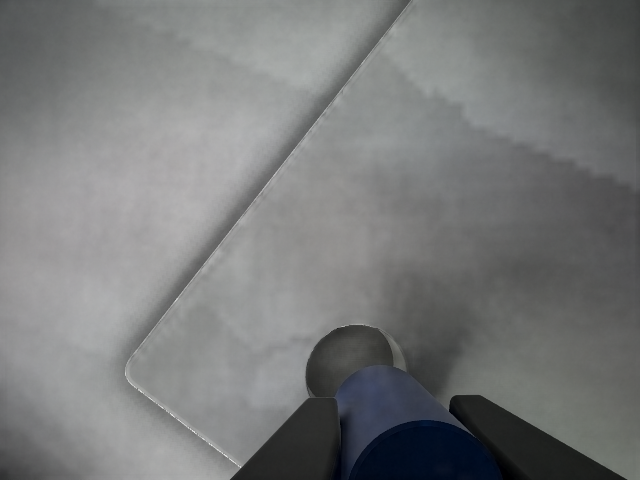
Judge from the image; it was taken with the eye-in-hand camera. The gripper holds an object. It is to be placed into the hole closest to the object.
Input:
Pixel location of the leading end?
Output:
(380, 414)
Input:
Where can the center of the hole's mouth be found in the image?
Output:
(356, 375)
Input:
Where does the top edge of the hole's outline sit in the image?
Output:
(356, 324)
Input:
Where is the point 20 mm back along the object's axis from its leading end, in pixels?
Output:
(394, 440)
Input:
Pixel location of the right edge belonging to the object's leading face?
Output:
(429, 414)
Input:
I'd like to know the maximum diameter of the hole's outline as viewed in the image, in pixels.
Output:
102
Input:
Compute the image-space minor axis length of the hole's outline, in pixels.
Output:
100
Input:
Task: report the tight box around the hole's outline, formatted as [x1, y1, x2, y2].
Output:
[306, 324, 407, 426]
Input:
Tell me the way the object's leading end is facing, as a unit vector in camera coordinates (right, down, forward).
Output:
[-0.01, 0.05, 1.00]
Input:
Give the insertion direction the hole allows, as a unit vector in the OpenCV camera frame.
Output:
[-0.07, 0.02, 1.00]
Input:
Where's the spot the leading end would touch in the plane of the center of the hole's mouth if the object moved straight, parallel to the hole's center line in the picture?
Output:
(378, 411)
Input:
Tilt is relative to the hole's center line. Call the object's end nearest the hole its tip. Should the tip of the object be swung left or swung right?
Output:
It should be swung left.
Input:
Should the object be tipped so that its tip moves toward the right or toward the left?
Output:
Its tip should move toward the left.
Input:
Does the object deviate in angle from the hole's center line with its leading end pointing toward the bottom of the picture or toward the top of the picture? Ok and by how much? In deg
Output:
2° down
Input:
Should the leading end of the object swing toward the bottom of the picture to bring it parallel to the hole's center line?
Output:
no
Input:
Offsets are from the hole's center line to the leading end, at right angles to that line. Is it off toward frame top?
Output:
No
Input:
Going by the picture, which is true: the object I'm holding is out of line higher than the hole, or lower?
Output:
lower
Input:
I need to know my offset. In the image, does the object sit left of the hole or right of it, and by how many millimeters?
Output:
Right of it, 3.5 mm
